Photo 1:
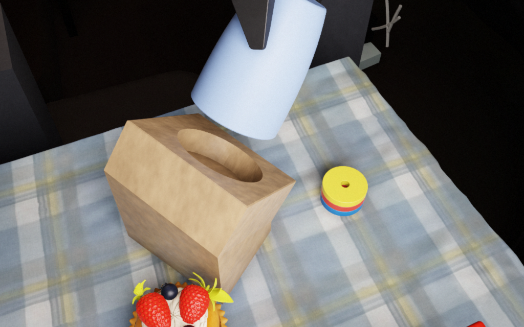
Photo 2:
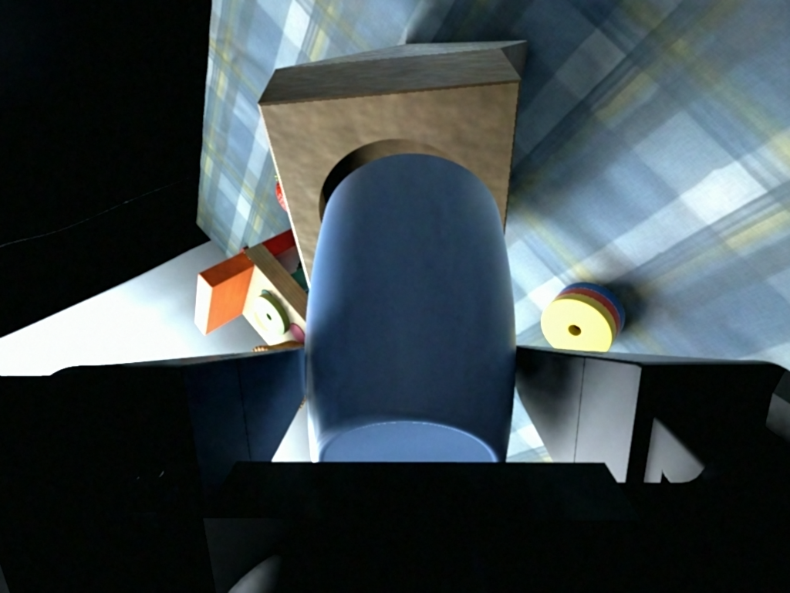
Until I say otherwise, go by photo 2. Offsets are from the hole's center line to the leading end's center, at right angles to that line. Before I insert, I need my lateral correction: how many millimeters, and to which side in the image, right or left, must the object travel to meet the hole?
6.3 mm, left
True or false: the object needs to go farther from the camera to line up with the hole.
True
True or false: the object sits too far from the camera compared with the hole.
False
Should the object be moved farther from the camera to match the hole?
Yes
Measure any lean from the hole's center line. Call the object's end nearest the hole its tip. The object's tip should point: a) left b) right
a
